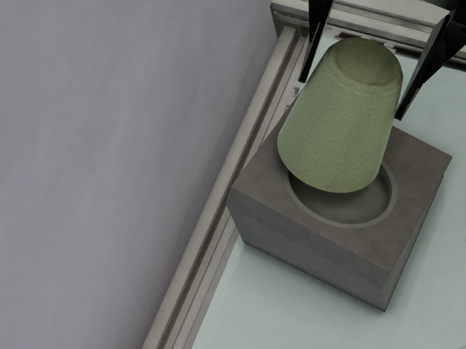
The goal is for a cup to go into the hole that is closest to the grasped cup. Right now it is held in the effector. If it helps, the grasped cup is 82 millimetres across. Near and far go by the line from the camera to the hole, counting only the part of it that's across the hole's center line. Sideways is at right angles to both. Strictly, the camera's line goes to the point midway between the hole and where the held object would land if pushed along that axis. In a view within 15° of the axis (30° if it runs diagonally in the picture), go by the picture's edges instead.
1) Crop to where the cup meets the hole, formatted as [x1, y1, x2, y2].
[186, 10, 466, 290]
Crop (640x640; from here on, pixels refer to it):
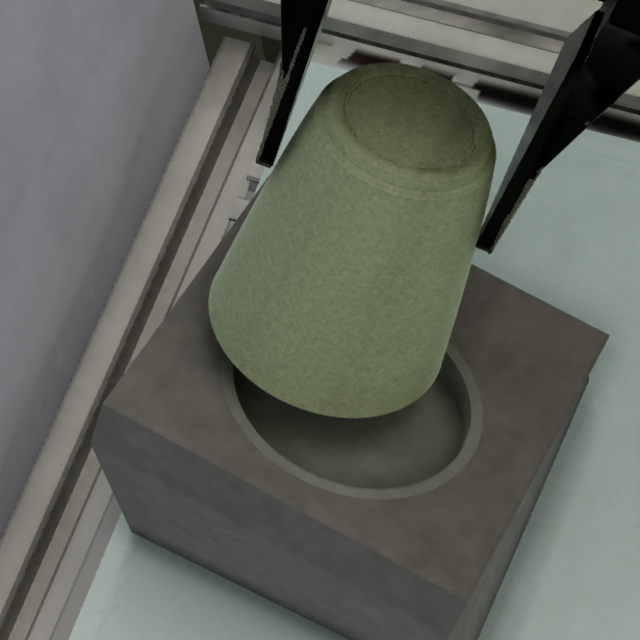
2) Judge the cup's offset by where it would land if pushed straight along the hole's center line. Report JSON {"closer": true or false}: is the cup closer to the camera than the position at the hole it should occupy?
{"closer": false}
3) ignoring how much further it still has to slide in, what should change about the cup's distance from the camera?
make it closer
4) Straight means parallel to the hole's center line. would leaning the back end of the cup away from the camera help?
no
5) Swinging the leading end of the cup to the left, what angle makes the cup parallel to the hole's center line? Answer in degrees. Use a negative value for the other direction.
-0.2
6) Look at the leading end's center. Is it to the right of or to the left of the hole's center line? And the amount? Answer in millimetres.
left, 17 mm
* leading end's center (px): [326, 324]
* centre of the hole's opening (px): [352, 389]
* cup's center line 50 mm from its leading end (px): [368, 222]
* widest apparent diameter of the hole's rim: 246 px
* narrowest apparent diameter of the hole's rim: 180 px
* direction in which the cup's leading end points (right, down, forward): [-0.20, 0.64, 0.74]
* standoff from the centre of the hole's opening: 12 mm
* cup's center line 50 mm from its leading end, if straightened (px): [366, 225]
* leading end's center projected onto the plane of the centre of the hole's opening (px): [316, 347]
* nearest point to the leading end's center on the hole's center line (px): [362, 367]
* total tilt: 1.7°
